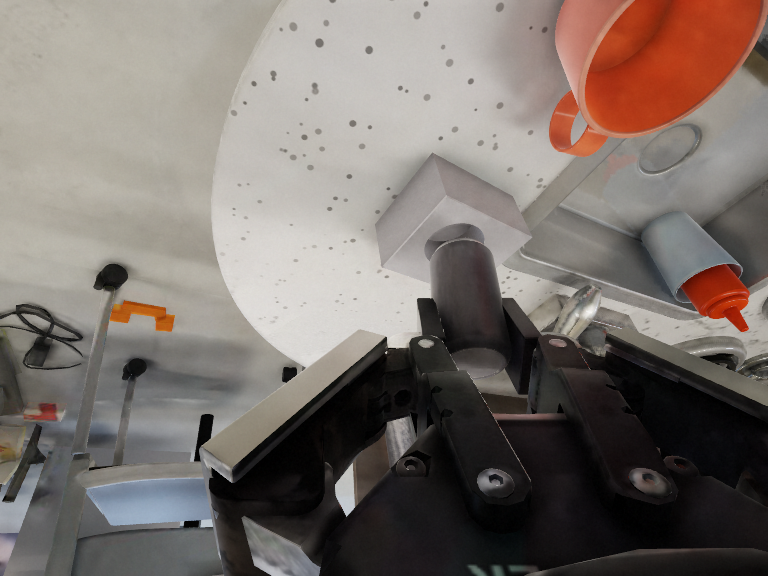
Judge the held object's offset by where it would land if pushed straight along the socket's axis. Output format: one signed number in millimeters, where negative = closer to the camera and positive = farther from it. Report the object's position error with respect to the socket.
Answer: -15

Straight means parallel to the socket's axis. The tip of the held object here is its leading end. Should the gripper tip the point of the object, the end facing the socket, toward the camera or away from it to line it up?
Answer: Toward the camera

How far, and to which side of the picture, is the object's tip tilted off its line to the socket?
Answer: 7° to the right

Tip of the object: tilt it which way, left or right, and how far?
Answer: 7° to the left
